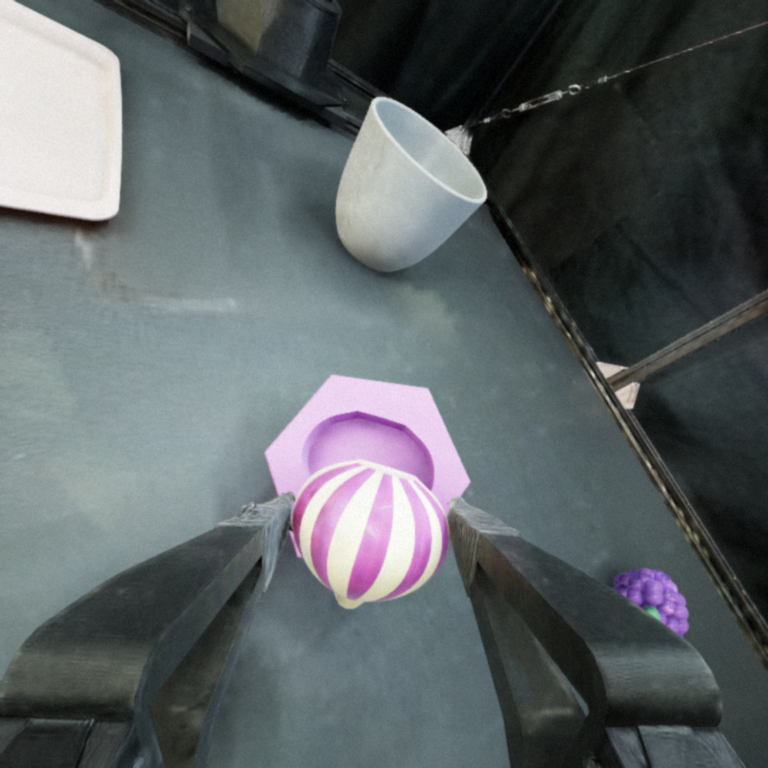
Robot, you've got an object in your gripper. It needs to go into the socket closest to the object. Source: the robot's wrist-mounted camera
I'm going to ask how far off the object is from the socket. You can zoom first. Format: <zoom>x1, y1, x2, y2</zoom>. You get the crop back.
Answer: <zoom>210, 300, 630, 720</zoom>
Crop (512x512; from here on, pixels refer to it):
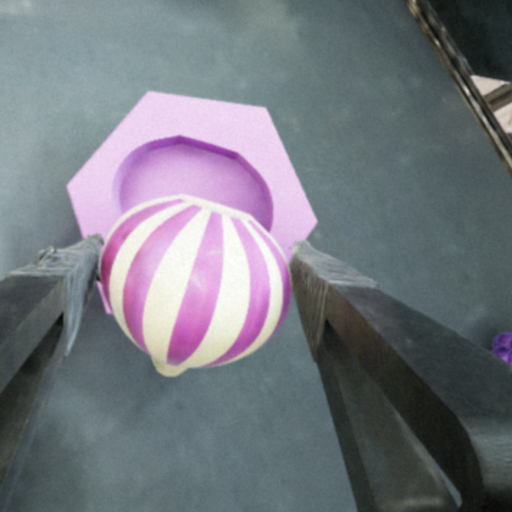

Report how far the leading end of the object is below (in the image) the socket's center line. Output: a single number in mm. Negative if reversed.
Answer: 22

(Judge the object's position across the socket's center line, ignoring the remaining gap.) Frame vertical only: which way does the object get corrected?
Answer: Toward the top

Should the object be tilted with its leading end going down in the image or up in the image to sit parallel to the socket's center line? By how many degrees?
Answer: down, 11.1 degrees

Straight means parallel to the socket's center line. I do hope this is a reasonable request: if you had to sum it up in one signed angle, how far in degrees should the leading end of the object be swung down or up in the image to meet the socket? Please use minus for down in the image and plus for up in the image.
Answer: -11.1°

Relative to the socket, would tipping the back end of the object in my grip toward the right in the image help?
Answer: No
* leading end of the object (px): (194, 273)
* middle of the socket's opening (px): (191, 203)
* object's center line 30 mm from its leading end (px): (197, 310)
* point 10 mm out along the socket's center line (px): (190, 201)
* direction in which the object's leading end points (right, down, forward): [-0.06, 0.09, 0.99]

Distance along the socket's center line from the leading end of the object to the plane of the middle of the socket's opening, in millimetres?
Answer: Hard to tell from nearly end-on: about 24 to 42 mm. A side view would settle it.
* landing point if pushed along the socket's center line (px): (195, 266)
